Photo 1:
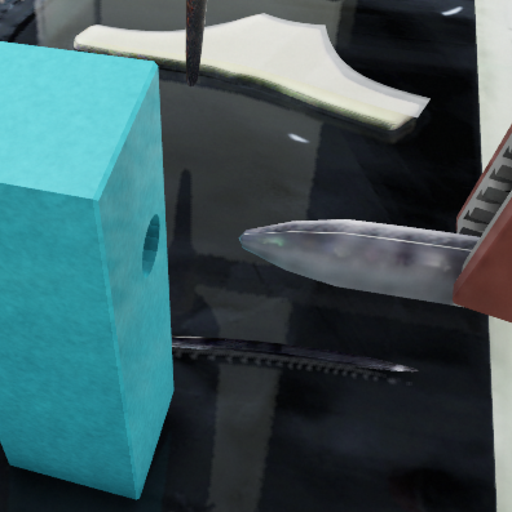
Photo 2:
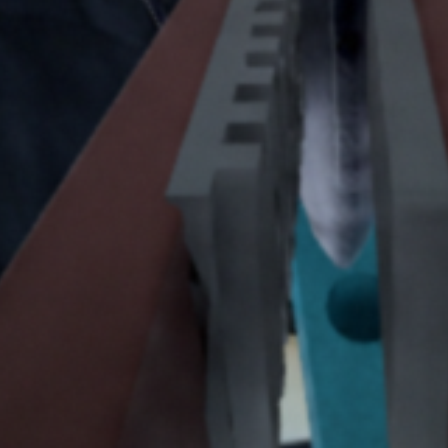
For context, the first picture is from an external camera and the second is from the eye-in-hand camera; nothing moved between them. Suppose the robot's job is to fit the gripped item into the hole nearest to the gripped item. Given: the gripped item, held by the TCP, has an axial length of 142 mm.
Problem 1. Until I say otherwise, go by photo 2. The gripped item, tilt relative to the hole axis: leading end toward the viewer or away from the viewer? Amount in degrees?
1° away
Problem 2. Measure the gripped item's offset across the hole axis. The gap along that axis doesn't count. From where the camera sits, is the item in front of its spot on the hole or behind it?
in front
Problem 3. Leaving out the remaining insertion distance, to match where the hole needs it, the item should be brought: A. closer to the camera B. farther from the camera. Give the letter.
B
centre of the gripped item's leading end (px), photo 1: (238, 238)
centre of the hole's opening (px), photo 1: (151, 246)
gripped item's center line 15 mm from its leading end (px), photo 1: (332, 253)
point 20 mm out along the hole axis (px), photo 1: (270, 268)
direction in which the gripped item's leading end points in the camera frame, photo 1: [-0.95, -0.17, 0.27]
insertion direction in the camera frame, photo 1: [-0.94, -0.20, 0.27]
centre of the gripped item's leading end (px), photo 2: (344, 263)
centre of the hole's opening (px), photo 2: (361, 306)
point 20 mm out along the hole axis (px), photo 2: (362, 214)
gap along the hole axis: 14.1 mm
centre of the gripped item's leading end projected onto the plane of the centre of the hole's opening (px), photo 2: (345, 326)
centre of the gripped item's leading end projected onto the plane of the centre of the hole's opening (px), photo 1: (155, 223)
